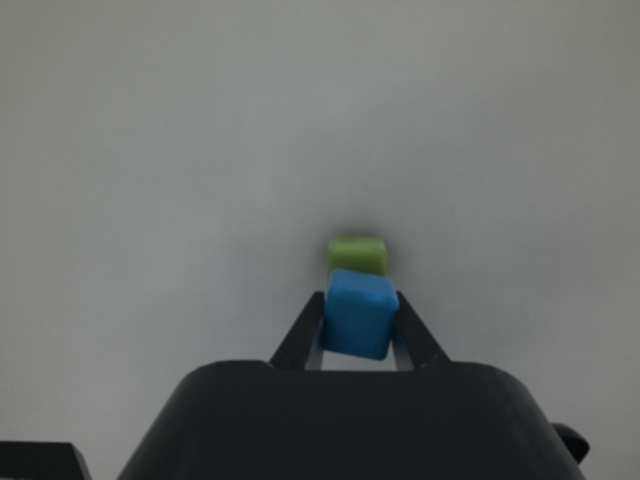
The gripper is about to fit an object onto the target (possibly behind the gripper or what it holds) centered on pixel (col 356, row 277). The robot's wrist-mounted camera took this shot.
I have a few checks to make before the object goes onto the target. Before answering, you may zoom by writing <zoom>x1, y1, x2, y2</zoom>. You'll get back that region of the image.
<zoom>310, 240, 440, 370</zoom>
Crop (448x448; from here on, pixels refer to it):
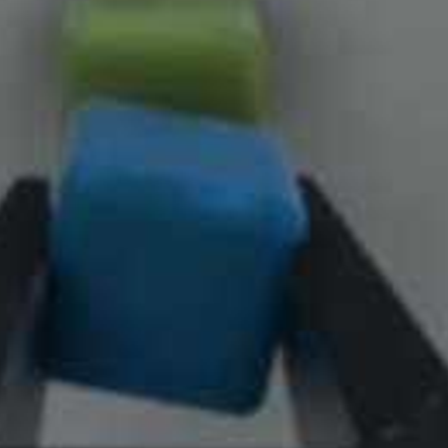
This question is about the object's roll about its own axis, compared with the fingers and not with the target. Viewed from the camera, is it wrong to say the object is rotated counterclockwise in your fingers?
Yes
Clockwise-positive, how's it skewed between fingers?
+12°
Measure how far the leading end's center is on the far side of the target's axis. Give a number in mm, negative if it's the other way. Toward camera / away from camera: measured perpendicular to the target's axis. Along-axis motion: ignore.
6.4
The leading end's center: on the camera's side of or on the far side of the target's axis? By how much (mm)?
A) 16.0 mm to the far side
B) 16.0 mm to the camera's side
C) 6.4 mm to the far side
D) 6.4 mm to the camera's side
C
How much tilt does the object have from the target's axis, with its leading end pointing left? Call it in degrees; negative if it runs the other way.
0
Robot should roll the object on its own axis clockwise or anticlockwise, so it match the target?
anticlockwise
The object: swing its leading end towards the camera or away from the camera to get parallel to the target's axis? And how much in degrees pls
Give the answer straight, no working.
0°
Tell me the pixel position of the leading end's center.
(161, 205)
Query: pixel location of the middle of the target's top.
(160, 128)
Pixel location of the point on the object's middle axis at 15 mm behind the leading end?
(163, 256)
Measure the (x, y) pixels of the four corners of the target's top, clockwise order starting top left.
(64, 34), (261, 39), (253, 219), (62, 213)
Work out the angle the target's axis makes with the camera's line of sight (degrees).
19
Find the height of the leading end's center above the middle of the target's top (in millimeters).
10.6
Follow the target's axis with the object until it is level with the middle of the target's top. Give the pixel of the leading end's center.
(160, 174)
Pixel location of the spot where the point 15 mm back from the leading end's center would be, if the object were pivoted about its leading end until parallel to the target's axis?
(164, 255)
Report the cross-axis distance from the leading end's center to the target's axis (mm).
6.4
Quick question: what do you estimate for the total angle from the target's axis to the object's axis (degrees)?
0
